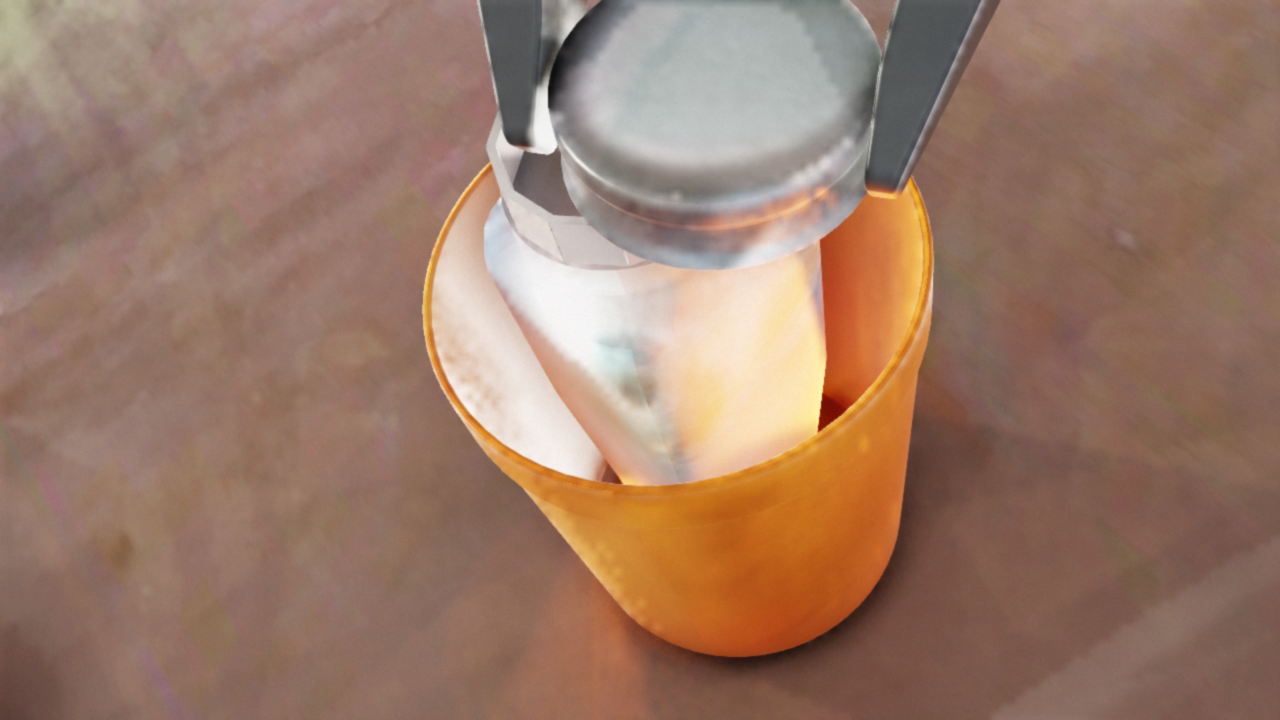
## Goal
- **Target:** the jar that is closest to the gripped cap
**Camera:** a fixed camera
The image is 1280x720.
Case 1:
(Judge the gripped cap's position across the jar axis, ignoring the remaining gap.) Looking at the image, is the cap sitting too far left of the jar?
No

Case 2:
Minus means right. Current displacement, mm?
-13.6 mm

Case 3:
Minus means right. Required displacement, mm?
13.6 mm

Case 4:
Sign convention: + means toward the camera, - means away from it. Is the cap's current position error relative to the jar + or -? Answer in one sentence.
The error is +.

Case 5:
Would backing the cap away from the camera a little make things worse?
No

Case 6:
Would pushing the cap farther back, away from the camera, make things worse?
No

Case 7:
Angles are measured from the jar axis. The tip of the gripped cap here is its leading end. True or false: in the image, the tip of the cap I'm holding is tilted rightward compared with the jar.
False

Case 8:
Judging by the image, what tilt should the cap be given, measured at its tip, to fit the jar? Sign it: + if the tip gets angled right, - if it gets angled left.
3.8°
